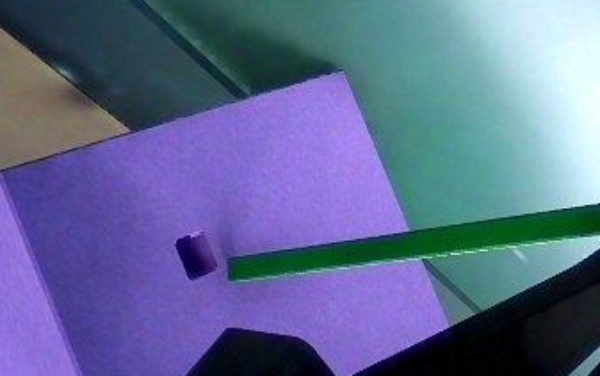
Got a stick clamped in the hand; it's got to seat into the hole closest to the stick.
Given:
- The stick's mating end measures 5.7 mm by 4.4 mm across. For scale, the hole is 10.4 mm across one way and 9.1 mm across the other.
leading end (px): (234, 269)
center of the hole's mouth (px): (196, 255)
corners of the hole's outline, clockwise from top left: (173, 241), (202, 228), (219, 268), (190, 282)
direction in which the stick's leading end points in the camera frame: [-0.81, 0.21, 0.54]
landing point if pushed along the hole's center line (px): (226, 272)
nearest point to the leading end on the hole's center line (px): (204, 252)
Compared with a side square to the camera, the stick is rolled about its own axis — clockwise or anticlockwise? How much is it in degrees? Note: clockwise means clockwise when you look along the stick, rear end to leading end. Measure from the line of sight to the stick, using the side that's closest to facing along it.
clockwise, 4°
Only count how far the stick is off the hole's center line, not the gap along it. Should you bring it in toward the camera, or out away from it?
In toward the camera
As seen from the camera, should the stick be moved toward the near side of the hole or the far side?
near
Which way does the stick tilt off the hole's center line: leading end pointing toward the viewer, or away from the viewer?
away
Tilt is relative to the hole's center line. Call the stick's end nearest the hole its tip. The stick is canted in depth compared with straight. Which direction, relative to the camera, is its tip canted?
Away from the camera
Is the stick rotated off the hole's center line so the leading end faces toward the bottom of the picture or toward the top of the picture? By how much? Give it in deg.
up, 8°
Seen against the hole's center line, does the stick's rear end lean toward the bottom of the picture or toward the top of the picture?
down
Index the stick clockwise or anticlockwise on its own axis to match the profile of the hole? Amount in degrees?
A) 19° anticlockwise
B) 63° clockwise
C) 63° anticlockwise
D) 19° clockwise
A
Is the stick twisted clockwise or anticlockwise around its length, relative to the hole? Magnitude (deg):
clockwise, 19°
